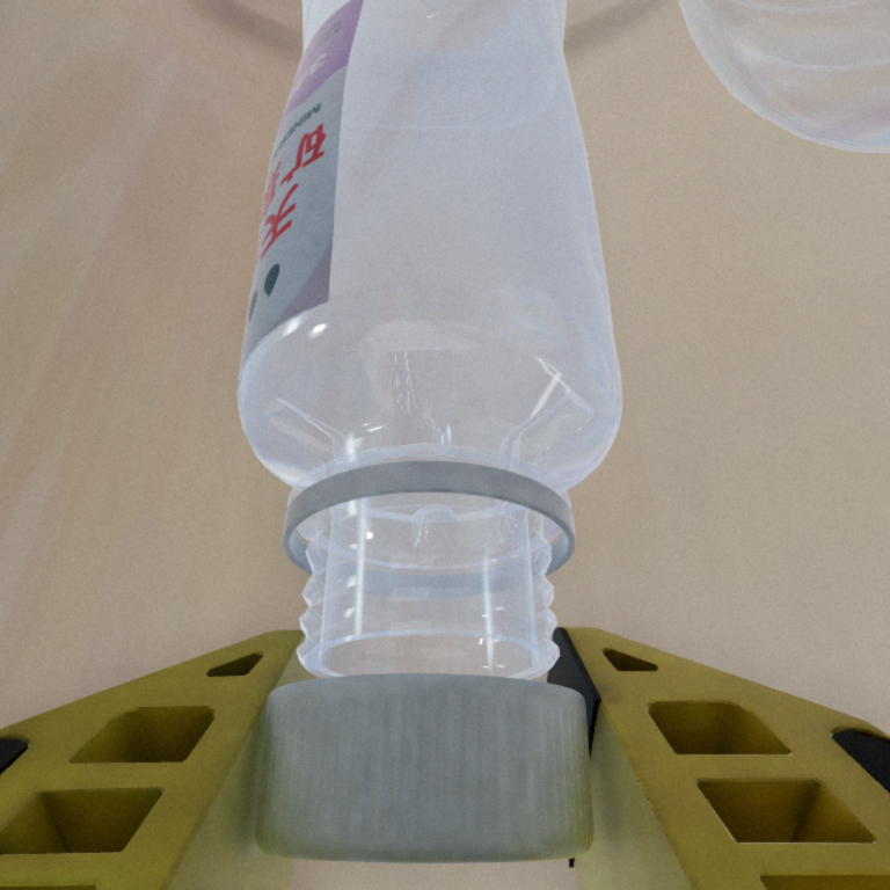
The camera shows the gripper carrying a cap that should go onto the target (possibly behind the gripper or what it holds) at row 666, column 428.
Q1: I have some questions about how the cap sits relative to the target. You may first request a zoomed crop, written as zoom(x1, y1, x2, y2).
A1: zoom(210, 410, 690, 890)
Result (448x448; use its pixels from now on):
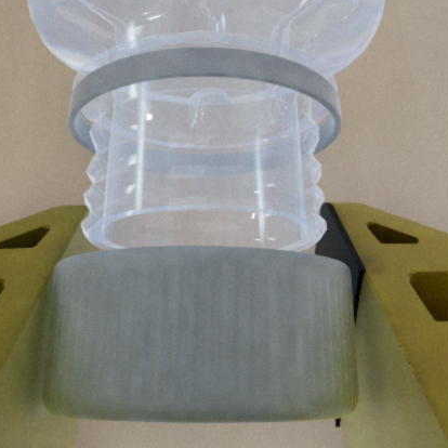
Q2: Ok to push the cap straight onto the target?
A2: Not yet. Tilt the cap's back end 2° toward the camera, pivoting on its leading end. Move the cap 3.6 mm toward the camera. Then slide it straight on.
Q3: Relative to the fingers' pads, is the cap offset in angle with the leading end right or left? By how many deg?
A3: right, 1°
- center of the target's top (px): (204, 239)
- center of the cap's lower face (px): (203, 271)
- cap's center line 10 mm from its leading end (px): (201, 365)
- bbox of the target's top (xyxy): [79, 206, 326, 262]
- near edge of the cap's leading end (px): (203, 245)
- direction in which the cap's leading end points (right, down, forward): [0.01, -0.88, 0.47]
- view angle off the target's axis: 78°
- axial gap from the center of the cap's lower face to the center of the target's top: 2.9 mm
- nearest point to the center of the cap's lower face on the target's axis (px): (203, 265)
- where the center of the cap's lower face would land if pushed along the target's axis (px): (203, 246)
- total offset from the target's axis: 3.6 mm
